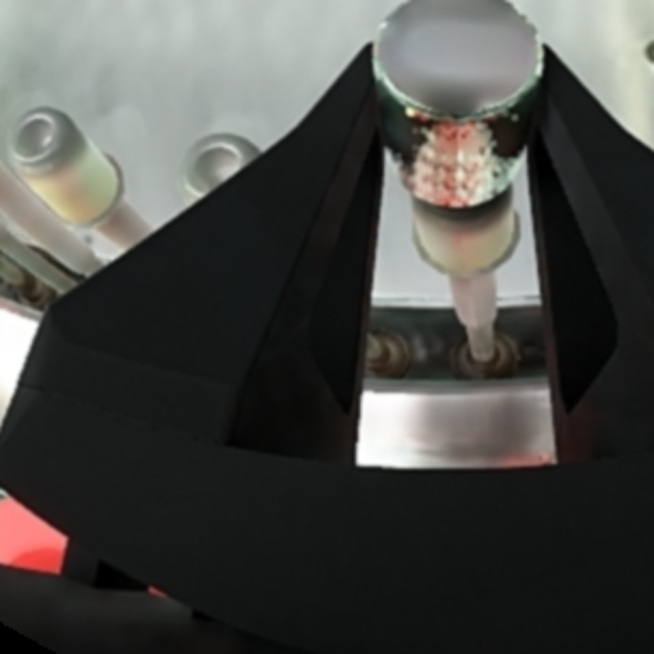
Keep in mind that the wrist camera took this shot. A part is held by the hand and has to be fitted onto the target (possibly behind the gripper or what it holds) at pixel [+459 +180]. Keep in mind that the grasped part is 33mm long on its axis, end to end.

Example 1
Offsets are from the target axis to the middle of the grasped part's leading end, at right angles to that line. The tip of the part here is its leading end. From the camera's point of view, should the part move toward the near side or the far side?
Toward the near side.
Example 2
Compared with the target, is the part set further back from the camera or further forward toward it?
Further back
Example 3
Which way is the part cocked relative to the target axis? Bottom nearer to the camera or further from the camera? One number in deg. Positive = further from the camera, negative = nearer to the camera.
+1
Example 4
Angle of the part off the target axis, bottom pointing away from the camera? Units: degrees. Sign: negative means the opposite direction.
+1
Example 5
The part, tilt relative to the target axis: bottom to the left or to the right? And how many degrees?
left, 4°
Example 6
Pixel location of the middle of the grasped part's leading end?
(455, 145)
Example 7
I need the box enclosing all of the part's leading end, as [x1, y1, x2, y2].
[387, 90, 523, 207]
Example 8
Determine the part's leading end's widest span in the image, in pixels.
136 px
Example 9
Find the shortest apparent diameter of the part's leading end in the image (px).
116 px
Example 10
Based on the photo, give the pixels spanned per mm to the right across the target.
5.3
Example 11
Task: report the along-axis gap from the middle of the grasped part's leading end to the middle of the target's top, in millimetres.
5.6 mm
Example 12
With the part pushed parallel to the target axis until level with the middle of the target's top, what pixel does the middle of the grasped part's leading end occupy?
(456, 159)
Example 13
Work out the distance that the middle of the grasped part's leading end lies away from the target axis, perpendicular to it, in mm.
4.8 mm
